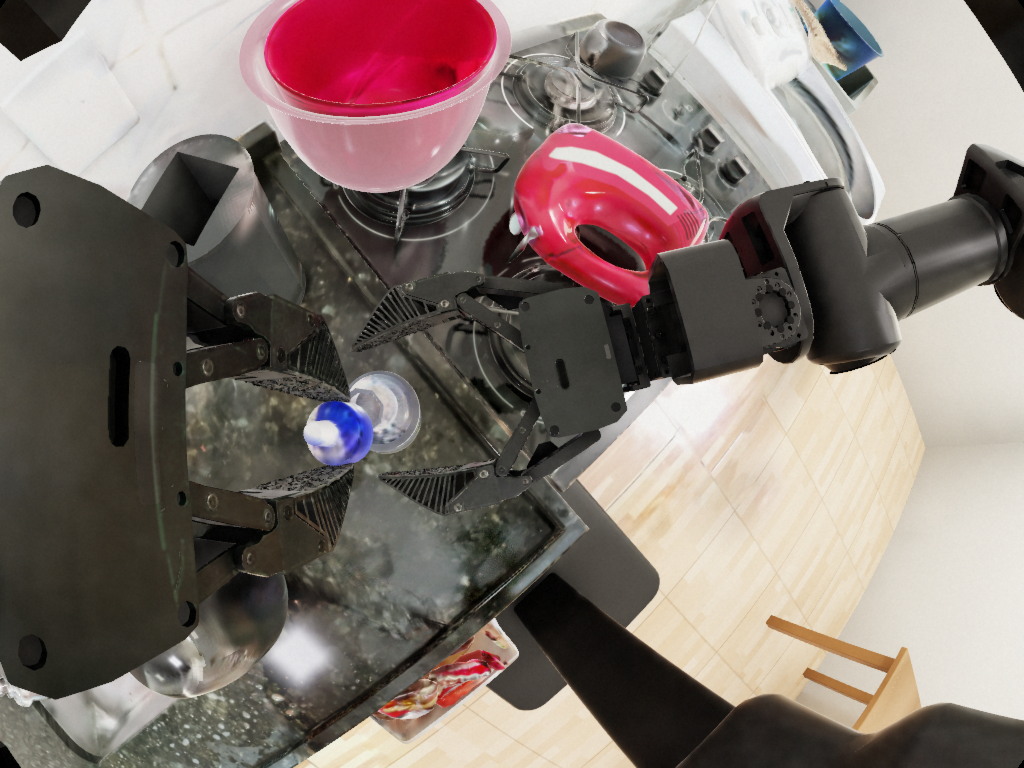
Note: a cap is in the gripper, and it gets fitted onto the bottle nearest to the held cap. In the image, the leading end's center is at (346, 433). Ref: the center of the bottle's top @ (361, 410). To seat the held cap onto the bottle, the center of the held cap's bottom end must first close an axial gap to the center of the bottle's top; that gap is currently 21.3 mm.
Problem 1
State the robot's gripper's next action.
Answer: Tilt the cap's back end 21 degrees to the right, pivoting on its leading end. Shift the cap 5.0 mm to the right and 12.4 mm toward the top of the picture. Then guide it straight on.
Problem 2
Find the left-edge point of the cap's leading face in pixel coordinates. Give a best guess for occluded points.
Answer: (320, 431)
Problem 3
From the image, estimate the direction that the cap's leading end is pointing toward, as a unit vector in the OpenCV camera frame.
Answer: [0.12, 0.09, 0.99]
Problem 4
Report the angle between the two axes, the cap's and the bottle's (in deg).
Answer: 22 degrees
